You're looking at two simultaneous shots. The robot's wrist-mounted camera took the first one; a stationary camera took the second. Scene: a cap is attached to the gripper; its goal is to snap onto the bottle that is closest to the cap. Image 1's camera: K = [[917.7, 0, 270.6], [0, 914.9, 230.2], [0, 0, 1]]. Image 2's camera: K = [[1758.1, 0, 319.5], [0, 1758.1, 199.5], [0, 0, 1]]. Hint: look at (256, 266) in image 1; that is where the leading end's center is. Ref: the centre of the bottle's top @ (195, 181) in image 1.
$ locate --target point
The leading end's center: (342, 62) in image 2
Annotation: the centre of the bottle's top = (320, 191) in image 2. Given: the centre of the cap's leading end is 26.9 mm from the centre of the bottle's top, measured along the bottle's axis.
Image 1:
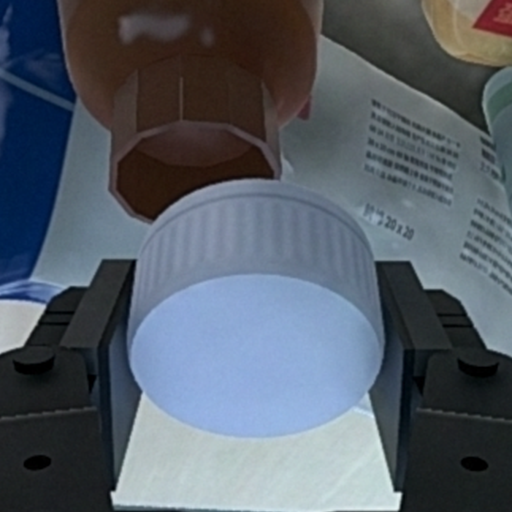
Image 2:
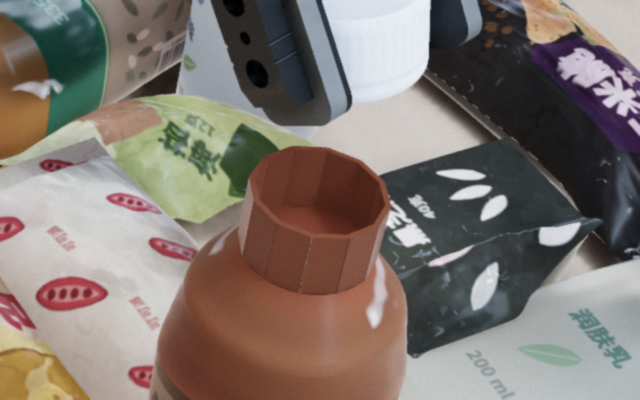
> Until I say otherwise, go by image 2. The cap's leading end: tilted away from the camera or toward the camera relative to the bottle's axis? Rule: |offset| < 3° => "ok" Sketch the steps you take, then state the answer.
If it were straight, the cap would be seen about 55° from end-on
It's seen about 60° from end-on
Its tail end leans 60 - 55 = 5° away from the camera, so its leading end points toward the camera
=> Toward
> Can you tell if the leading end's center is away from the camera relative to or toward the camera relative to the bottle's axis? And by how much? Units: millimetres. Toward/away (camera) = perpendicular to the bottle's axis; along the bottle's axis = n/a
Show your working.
Image 2: leading end at (342, 62), bottle at (320, 191)
Image 1: leading end at (256, 266), bottle at (195, 181)
Let g be the gap along the axis, d the offset away from image 2's camera, and s the offset to the right in image 2
s ≈ -1.8 mm
In image 2 it looks 29.3 mm out along the axis: 0.78 g + 0.63 d = 29.3
In image 1 it looks 14.2 mm out along the axis: 0.76 g - 0.39 d + 0.53 s = 14.2
Solving: g = 26.8 mm, d = 13.3 mm
=> 13.3 mm away
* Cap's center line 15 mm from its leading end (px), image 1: (255, 334)
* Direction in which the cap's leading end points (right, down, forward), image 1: [-0.01, -0.66, 0.75]
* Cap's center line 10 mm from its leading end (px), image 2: (342, 23)
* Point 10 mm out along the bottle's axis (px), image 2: (328, 157)
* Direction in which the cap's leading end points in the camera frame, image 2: [0.00, 0.82, 0.57]
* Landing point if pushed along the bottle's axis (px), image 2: (321, 154)
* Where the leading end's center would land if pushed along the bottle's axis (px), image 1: (248, 147)
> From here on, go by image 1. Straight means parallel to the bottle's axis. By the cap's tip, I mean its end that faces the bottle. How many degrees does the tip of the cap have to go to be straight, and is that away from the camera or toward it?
11°, toward the camera
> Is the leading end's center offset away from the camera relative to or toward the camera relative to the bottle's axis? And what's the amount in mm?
9.0 mm toward
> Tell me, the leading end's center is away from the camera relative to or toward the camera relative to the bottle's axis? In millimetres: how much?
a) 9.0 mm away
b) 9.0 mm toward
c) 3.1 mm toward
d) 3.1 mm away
b
